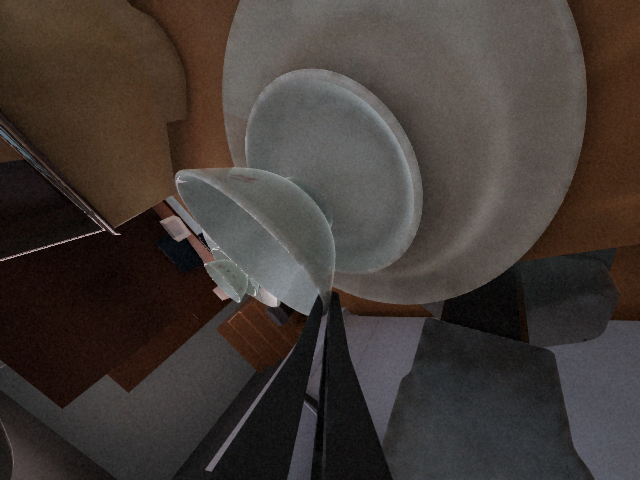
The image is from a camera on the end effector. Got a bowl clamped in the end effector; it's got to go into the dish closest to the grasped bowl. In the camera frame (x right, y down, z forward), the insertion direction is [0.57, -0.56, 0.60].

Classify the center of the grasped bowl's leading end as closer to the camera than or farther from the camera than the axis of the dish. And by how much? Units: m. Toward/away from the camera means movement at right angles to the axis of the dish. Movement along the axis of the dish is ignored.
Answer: Farther, 0.0059 m
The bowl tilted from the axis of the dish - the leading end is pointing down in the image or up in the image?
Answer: Up
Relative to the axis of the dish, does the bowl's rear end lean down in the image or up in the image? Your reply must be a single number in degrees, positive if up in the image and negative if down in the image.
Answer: -4.5
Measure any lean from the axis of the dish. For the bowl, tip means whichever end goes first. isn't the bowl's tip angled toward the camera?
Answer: yes
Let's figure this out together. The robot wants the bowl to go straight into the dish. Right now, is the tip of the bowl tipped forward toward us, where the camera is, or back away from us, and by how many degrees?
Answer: Forward toward us, 5.8 degrees.
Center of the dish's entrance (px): (313, 201)
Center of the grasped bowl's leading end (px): (305, 206)
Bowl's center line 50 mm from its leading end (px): (258, 249)
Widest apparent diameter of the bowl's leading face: 68 px
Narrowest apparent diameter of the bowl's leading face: 38 px
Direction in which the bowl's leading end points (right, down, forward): [0.58, -0.65, 0.50]
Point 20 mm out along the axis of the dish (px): (296, 213)
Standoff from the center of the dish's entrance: 0.0047 m
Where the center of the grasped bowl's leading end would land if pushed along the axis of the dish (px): (309, 204)
